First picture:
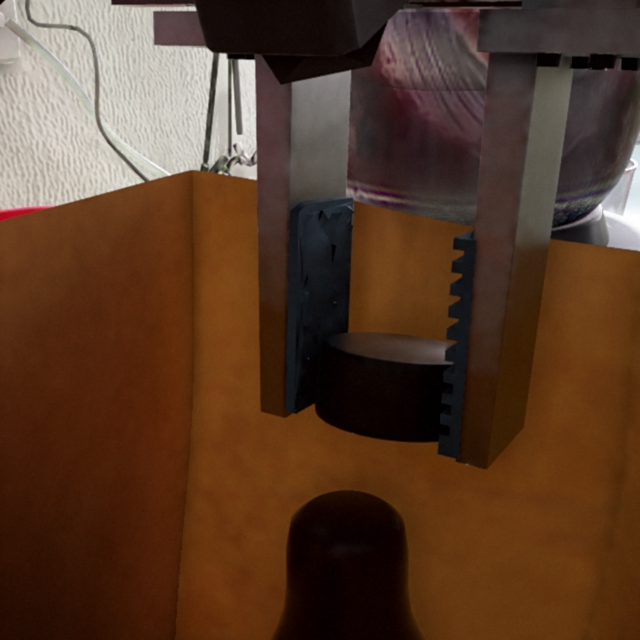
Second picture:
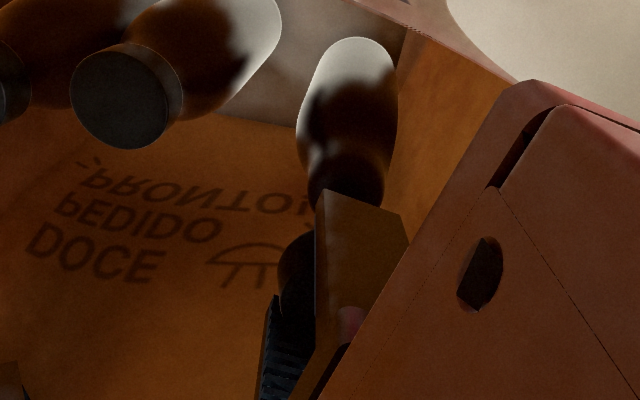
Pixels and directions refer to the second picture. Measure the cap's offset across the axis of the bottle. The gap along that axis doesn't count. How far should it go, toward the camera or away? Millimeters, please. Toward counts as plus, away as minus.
+10 mm
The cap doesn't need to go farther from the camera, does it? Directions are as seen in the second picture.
No, it doesn't.
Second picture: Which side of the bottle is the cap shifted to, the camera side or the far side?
The far side, 10 mm.
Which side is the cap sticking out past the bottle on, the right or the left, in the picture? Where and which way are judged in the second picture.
left
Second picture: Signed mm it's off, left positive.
2 mm
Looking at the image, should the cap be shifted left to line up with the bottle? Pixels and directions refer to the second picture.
No
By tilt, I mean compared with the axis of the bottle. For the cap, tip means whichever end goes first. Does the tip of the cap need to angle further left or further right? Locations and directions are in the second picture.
Further right
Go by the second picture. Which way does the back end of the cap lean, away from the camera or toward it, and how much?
Away from the camera, 4 degrees.
